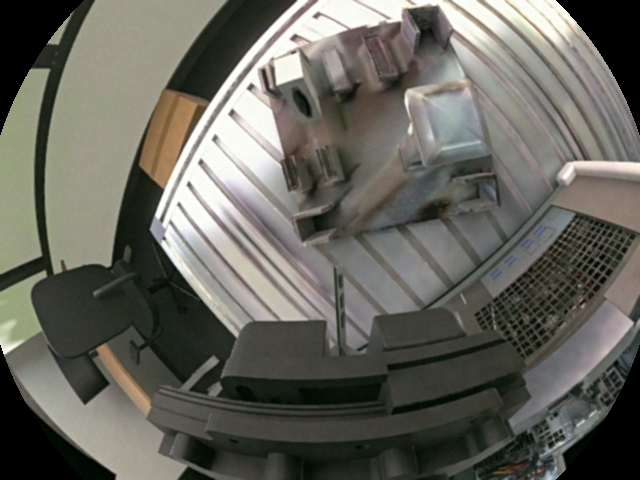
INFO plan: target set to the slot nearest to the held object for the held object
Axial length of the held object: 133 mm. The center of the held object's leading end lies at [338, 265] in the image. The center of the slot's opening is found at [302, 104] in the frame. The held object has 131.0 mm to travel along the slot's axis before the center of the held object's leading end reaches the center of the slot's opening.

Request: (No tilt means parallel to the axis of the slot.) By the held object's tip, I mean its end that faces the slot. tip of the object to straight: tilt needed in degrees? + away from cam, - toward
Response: +3°
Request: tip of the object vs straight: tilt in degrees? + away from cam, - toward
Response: -3°
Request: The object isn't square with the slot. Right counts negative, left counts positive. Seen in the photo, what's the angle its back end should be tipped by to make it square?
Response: -6°
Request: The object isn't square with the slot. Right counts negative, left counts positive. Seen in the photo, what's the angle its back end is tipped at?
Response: 6°
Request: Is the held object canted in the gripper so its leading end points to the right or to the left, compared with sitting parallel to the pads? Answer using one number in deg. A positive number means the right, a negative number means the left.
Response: 0
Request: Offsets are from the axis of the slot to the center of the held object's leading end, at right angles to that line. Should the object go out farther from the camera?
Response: No
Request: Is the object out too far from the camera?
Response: Yes
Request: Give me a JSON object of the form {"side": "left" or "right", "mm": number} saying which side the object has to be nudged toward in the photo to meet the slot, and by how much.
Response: {"side": "left", "mm": 6.0}
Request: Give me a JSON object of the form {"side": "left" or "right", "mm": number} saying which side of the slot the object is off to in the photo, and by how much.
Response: {"side": "right", "mm": 6.0}
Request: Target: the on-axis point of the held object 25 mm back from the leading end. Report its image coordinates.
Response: [340, 300]
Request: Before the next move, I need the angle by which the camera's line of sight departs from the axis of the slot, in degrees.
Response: 50°
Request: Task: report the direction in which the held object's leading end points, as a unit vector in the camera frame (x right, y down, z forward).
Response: [-0.06, -1.00, 0.05]
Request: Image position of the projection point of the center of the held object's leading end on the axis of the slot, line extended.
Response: [329, 267]
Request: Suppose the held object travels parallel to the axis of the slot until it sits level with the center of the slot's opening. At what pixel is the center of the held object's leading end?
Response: [311, 108]
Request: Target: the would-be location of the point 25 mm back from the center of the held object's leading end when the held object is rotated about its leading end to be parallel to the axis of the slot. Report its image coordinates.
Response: [343, 300]
